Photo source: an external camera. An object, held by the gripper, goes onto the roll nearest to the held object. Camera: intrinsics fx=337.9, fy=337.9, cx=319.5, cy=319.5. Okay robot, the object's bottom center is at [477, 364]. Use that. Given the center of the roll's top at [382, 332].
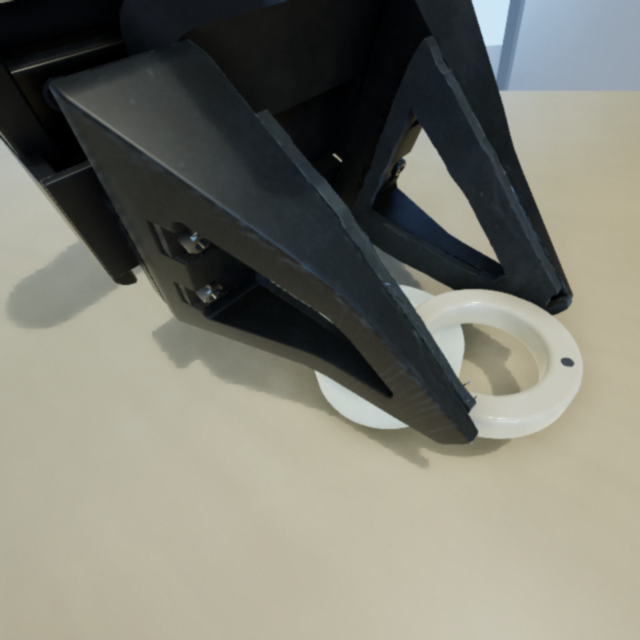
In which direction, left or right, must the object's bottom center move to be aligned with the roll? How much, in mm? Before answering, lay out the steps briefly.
Bottom at [477, 364], roll at [382, 332]
Gap along the axis ≈ 0.7 mm
Pushed straight on, it lands at [477, 366]
Its miss has a component of 96.4 px right
Scale that way ≈ 3.91 px/mm
Offset = 96.4 / 3.91 = 24.7 mm
Final answer: Left, 24.7 mm
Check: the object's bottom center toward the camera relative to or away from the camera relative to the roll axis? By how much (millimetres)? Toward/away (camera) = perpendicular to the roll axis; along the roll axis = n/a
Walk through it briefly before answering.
Bottom at [477, 364], roll at [382, 332]
Gap along the axis ≈ 0.7 mm
Pushed straight on, it lands at [477, 366]
Its miss has a component of 23.7 px toward the camera
Scale that way ≈ 2.93 px/mm
Offset = 23.7 / 2.93 = 8.1 mm
Final answer: Toward, 8.1 mm
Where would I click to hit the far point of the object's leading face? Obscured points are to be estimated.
[476, 308]
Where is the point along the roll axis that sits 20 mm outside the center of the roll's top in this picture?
[380, 278]
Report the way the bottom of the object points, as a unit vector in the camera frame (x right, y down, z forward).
[0.16, 0.67, 0.72]
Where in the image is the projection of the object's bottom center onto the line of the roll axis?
[382, 330]
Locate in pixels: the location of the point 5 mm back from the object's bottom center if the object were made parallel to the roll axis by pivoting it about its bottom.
[481, 352]
